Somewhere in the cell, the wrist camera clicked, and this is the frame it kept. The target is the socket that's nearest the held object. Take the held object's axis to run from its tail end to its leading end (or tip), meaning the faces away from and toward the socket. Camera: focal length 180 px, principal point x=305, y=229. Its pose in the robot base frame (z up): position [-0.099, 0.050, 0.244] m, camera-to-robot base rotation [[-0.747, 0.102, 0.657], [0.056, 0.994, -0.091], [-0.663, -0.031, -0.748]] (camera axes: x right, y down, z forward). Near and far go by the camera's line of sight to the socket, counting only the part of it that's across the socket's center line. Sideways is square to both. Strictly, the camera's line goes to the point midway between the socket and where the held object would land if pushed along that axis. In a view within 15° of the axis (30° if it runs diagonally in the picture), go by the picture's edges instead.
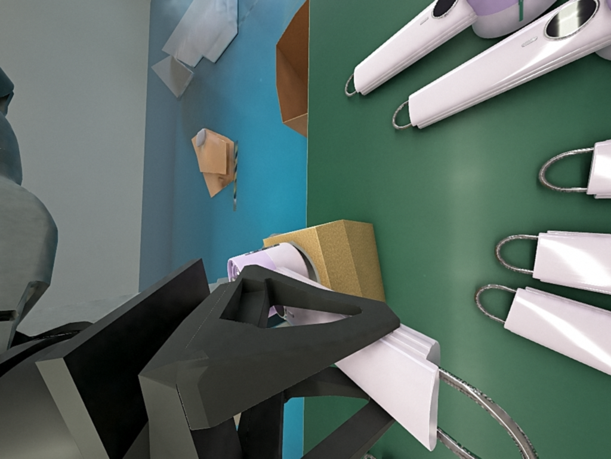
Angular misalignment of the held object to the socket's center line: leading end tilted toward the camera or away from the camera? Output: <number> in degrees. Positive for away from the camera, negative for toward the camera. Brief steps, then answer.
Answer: If it were straight, the held object would be seen about 60° from end-on
It's seen about 62° from end-on
Its tail end leans 62 - 60 = 2° away from the camera, so its leading end points toward the camera
Answer: -2
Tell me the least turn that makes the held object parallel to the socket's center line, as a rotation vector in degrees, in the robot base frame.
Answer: [0, -2, 1]
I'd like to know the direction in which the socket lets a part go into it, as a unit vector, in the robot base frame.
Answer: [-0.18, -0.22, -0.96]
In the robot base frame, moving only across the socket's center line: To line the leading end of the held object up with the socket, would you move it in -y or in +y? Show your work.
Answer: Move down in the image ≈ 8.0 mm, along [-0.34, 0.93, -0.15]
Move away from the camera ≈ 3.0 mm, along [0.92, 0.29, -0.25]
y: 8.0 × 0.93 + 3.0 × 0.29 = 8.3 mm
Answer: +y
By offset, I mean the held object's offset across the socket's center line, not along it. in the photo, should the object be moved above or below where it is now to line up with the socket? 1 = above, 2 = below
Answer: 2
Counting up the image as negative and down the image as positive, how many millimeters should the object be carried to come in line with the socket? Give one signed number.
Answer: +8.0 mm
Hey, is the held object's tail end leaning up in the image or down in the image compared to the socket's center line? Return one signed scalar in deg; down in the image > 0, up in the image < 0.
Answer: -1
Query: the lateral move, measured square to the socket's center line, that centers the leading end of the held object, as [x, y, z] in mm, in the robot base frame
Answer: [0.1, 8.3, -2.0]
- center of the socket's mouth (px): x=296, y=275
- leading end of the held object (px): x=292, y=269
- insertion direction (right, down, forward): [0.76, -0.21, 0.62]
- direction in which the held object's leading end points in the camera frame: [0.78, -0.22, 0.58]
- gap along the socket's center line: 4.4 mm
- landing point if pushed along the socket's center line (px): x=295, y=268
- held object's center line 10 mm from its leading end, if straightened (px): x=284, y=273
